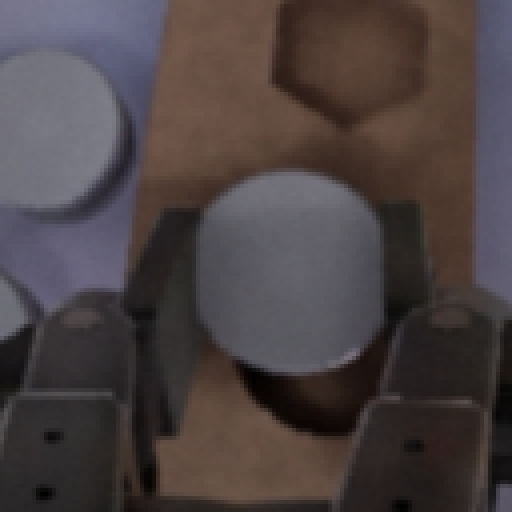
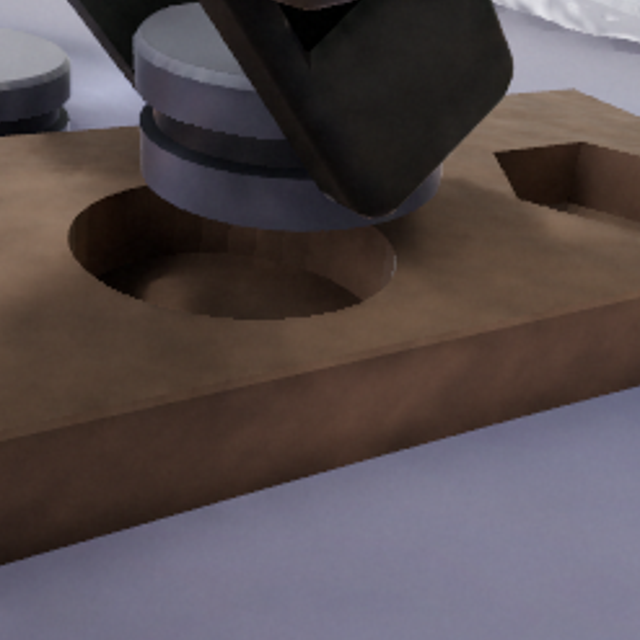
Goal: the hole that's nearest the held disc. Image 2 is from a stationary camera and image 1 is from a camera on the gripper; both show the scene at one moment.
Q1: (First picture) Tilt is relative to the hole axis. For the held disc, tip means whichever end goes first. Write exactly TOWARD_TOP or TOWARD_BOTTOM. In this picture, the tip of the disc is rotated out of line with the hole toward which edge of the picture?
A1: TOWARD_TOP

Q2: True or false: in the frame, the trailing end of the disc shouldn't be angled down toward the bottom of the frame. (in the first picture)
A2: True

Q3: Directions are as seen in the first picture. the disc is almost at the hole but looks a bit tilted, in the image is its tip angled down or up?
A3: its tip is angled up.

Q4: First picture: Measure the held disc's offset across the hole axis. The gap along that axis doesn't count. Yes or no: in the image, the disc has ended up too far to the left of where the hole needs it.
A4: Yes

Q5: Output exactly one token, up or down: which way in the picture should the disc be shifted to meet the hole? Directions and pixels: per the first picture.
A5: down

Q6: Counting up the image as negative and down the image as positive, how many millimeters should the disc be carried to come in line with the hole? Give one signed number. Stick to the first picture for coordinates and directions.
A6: +10 mm

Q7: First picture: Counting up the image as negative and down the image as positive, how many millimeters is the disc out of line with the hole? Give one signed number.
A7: -10 mm
